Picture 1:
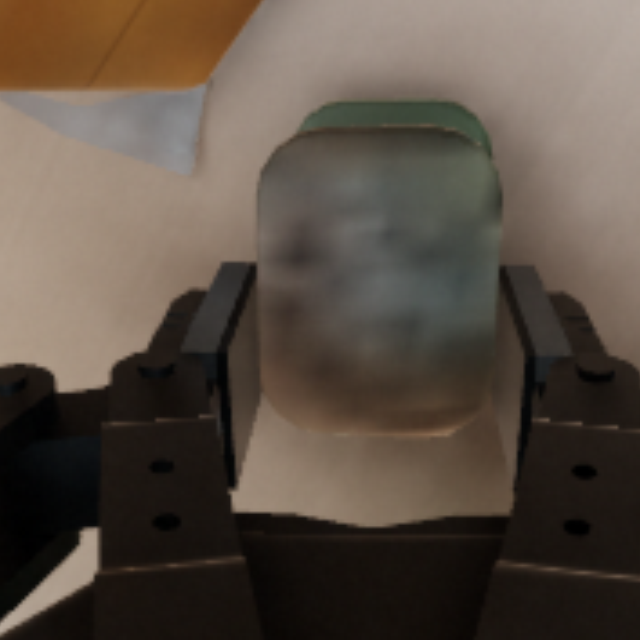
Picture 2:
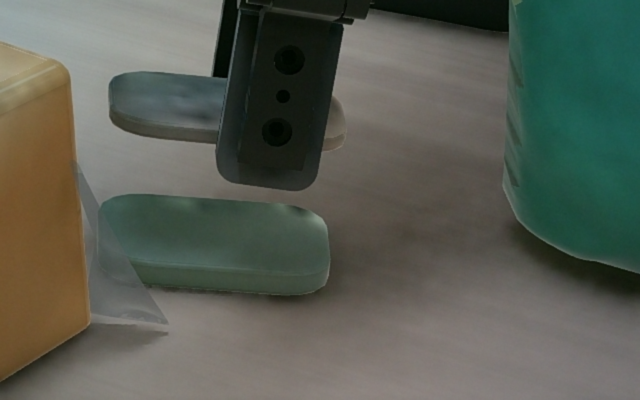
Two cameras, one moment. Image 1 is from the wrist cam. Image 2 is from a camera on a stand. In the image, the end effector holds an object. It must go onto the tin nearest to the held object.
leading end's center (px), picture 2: (226, 119)
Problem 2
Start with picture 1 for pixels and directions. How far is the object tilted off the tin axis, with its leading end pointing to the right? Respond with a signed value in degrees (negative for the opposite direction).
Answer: -4
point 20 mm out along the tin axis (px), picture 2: (222, 150)
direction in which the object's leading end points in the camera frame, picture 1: [0.02, -0.23, 0.97]
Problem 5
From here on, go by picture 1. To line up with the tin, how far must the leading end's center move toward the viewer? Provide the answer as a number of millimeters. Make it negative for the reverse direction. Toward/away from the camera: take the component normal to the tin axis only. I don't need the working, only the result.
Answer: 0.1
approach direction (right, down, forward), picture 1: [0.08, -0.21, 0.97]
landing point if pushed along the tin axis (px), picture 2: (214, 231)
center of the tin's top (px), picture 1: (388, 238)
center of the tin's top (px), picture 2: (214, 231)
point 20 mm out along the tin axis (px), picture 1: (381, 270)
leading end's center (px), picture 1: (376, 284)
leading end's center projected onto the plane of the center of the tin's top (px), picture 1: (387, 238)
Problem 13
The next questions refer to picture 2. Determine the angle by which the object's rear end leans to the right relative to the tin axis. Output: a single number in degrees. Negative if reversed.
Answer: 1
